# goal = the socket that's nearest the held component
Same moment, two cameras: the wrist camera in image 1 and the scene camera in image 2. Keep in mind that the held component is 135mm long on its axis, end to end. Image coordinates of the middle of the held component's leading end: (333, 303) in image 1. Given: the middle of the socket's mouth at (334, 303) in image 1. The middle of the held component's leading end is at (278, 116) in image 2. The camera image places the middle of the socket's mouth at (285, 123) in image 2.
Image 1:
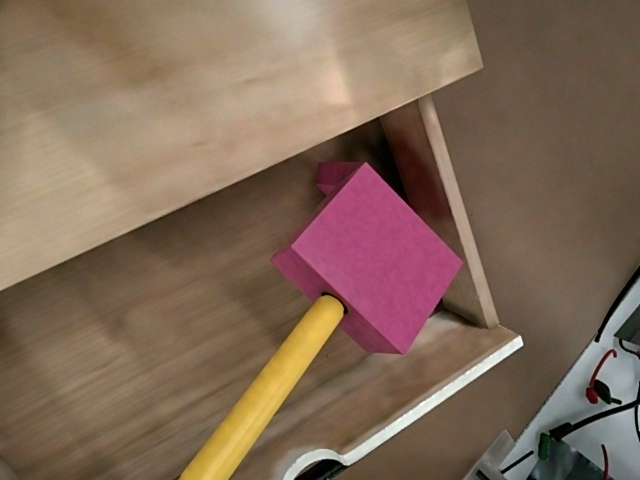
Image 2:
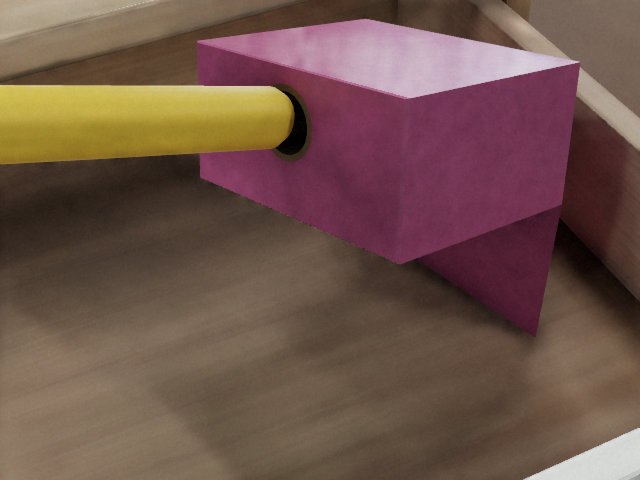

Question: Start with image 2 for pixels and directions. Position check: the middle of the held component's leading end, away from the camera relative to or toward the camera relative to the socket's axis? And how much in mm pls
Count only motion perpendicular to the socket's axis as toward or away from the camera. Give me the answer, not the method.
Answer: 0 mm
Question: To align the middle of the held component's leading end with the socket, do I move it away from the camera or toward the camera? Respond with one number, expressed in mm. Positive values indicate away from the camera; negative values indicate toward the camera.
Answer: 0
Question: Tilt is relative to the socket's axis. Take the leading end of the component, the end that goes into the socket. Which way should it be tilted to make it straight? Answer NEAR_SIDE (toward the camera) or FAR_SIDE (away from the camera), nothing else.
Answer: NEAR_SIDE
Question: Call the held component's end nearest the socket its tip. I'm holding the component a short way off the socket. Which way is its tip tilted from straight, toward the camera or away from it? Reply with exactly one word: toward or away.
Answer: away
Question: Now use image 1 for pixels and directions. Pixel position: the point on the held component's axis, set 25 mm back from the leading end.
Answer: (303, 344)
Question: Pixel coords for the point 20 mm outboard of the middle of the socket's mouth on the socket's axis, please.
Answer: (309, 335)
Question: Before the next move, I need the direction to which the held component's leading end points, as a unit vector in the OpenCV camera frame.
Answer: [0.55, -0.65, 0.53]
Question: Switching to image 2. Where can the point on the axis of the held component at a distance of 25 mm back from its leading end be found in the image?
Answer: (190, 119)
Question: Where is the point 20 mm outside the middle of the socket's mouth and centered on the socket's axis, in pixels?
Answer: (216, 137)
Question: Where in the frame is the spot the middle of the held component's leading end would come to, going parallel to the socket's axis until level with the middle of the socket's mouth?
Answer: (282, 116)
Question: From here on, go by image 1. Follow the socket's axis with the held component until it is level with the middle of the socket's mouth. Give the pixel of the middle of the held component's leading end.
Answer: (334, 301)
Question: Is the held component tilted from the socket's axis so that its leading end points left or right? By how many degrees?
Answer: 1° left
